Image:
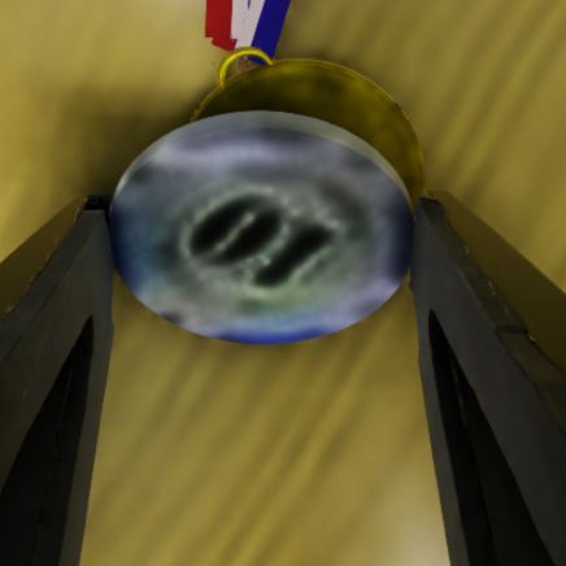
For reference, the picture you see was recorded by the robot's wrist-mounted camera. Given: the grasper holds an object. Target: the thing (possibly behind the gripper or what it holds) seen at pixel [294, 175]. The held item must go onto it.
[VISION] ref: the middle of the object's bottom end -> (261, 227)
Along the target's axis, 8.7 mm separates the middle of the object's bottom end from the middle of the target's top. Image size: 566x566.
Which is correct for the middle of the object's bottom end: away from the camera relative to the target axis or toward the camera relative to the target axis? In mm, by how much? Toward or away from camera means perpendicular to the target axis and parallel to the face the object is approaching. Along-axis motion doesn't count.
away, 3.4 mm

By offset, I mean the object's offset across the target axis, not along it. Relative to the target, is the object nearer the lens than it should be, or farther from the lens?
Farther

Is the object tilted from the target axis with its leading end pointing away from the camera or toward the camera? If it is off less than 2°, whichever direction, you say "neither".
toward

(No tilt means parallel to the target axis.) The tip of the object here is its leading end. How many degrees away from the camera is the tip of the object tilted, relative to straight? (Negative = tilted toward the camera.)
-21°
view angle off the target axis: 24°
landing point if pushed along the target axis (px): (262, 196)
